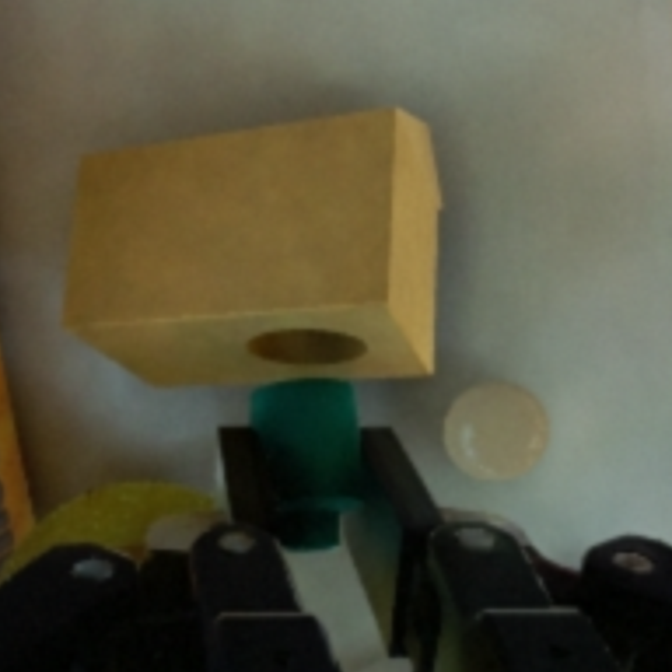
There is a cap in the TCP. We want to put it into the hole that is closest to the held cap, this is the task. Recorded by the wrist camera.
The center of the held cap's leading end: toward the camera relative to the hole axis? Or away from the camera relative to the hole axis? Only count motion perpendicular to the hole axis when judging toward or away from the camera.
Away

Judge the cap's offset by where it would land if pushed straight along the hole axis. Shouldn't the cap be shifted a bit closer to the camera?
Yes

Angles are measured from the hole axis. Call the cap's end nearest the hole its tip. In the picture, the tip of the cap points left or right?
left

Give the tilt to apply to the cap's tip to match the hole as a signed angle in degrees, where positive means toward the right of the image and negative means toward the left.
+6°
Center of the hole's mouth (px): [305, 347]
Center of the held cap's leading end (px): [301, 390]
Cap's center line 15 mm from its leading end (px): [305, 476]
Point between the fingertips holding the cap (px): [300, 477]
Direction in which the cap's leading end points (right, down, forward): [-0.02, -0.98, 0.22]
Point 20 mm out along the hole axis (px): [299, 465]
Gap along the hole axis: 6 mm
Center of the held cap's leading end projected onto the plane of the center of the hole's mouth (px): [303, 359]
